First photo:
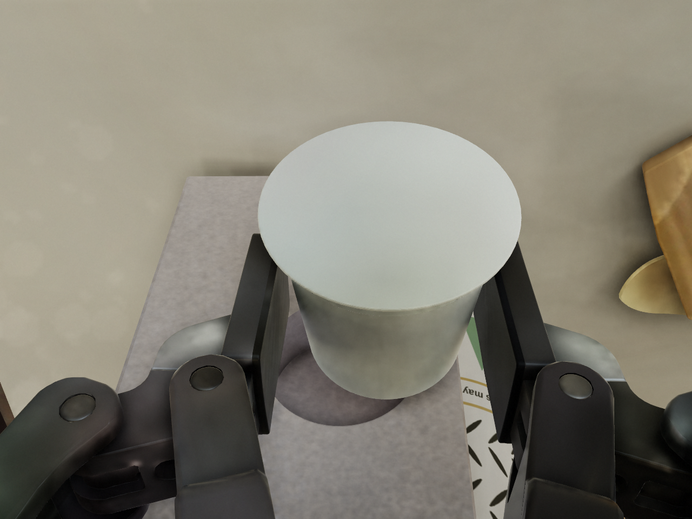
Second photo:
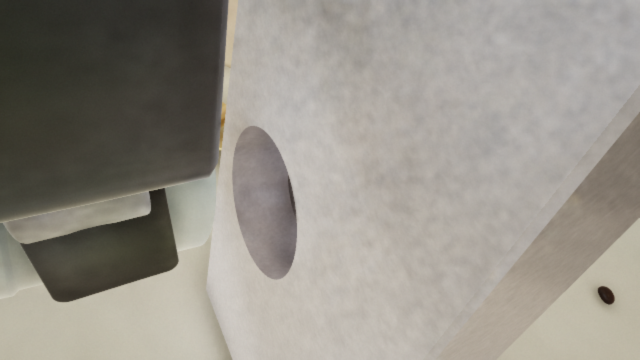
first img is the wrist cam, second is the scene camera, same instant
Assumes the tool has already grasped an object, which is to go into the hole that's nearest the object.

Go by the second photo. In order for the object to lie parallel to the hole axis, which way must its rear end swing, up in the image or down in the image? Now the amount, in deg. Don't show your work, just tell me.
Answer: 4° down

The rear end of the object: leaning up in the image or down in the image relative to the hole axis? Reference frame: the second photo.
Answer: up

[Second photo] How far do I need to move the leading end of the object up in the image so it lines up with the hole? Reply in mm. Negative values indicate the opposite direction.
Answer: -10.2

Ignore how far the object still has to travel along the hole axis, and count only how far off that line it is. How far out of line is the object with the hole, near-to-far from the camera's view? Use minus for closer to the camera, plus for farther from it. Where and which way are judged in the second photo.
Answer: +5.9 mm

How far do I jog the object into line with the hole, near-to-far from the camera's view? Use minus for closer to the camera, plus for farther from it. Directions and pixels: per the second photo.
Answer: -5.9 mm

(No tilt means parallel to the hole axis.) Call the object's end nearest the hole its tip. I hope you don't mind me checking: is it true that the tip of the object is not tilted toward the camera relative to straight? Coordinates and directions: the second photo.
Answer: Yes

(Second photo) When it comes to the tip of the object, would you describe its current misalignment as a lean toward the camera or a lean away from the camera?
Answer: Away

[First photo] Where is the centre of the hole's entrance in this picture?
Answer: (341, 357)

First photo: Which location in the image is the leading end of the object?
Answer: (384, 331)

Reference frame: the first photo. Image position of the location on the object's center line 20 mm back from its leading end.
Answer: (385, 281)

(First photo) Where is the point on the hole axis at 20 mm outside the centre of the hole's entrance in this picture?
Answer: (338, 308)

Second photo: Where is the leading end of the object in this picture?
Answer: (191, 175)

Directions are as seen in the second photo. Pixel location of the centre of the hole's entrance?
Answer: (259, 203)

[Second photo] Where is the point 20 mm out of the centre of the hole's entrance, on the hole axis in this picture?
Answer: (184, 217)

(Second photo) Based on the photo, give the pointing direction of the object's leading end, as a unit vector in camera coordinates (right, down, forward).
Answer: [0.82, -0.07, 0.56]

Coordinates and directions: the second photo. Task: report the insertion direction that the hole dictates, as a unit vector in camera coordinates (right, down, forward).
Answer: [0.85, -0.14, 0.51]

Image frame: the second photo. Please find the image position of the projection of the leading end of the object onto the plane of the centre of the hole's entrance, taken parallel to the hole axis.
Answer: (246, 168)

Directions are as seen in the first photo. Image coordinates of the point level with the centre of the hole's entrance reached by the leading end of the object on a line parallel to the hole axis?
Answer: (383, 367)

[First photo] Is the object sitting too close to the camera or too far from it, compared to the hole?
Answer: Too close

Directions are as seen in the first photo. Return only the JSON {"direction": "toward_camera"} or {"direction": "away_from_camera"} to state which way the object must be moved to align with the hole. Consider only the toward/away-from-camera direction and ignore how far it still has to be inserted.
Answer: {"direction": "away_from_camera"}
